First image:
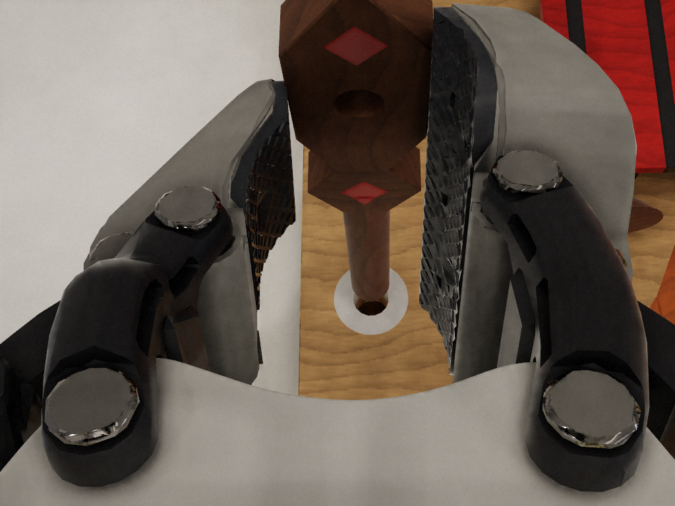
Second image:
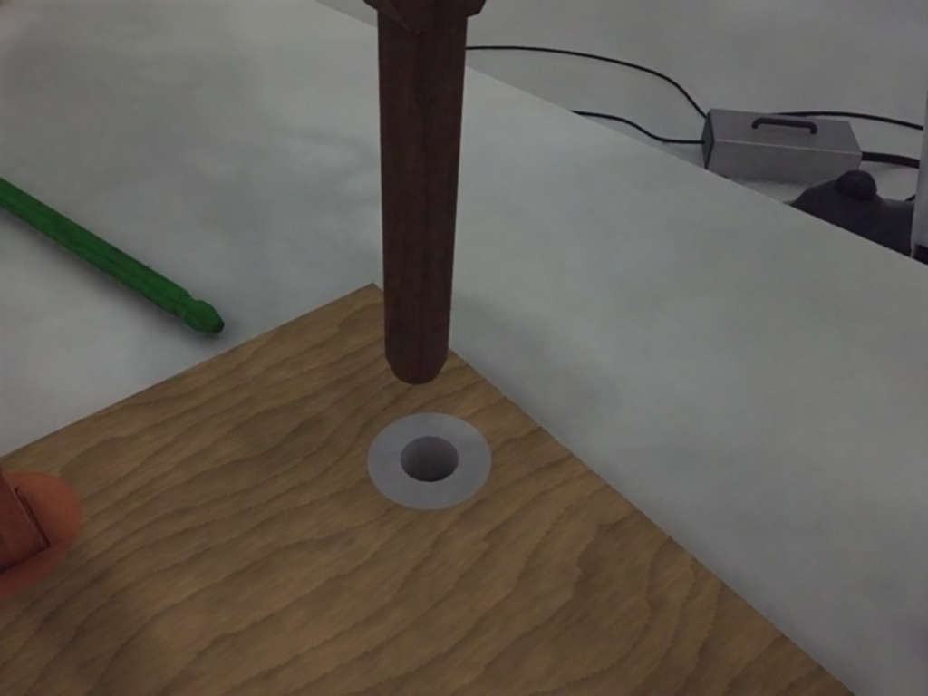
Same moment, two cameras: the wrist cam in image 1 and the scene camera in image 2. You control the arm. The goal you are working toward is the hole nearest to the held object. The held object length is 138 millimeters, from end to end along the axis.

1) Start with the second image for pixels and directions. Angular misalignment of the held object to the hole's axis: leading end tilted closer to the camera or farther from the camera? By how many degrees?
farther, 3 degrees
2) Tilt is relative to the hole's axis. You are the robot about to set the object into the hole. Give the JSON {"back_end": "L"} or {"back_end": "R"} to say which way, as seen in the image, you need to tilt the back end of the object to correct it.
{"back_end": "L"}
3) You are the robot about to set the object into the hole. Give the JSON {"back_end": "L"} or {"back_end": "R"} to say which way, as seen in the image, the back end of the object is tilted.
{"back_end": "R"}
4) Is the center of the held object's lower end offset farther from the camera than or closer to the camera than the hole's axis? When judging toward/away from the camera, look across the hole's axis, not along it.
farther
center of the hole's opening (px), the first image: (370, 298)
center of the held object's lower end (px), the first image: (370, 287)
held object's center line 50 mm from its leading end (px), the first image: (366, 217)
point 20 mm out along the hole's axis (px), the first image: (369, 281)
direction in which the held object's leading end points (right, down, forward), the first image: [0.06, 0.37, 0.93]
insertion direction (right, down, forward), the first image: [0.06, 0.31, 0.95]
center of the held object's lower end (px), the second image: (416, 367)
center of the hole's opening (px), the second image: (429, 458)
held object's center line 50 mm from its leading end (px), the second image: (420, 113)
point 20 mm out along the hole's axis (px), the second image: (428, 386)
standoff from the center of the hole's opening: 23 mm
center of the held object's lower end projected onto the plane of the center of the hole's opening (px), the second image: (418, 450)
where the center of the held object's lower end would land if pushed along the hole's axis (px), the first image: (372, 307)
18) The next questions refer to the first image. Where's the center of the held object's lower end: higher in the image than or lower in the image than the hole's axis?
lower
